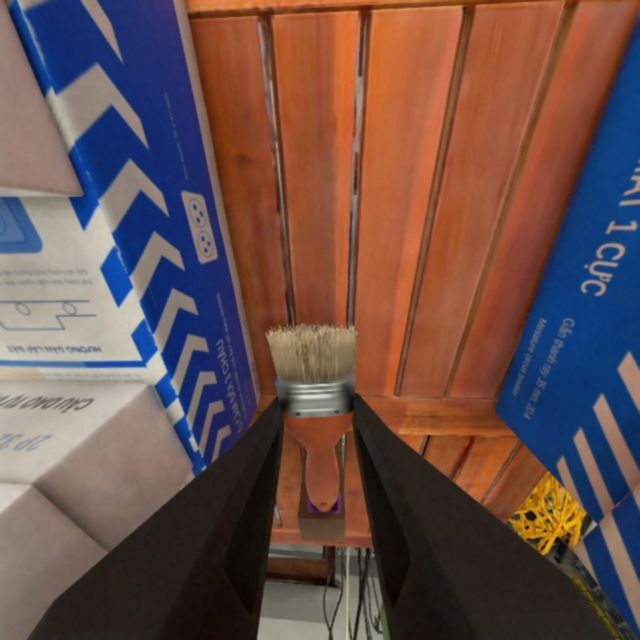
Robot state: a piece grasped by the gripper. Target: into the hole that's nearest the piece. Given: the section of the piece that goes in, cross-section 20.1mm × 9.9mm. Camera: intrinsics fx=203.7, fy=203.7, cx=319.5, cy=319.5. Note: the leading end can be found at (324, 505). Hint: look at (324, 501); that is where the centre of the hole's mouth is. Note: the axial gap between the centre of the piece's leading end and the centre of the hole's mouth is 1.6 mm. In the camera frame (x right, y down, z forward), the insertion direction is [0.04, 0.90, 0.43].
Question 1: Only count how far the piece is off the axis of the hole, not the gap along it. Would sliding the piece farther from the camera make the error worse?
No
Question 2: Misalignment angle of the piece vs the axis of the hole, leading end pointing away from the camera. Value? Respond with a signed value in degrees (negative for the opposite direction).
4
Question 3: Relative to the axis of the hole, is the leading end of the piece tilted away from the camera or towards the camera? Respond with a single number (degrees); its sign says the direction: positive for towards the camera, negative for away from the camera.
-4
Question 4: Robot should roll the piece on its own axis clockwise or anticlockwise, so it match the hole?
clockwise
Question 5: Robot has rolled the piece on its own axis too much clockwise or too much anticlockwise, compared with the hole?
anticlockwise
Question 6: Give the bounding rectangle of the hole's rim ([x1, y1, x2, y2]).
[310, 493, 338, 511]
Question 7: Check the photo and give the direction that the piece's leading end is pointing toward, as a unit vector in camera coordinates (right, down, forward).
[0.04, 0.87, 0.49]
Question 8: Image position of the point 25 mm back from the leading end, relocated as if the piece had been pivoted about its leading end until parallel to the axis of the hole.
(323, 488)
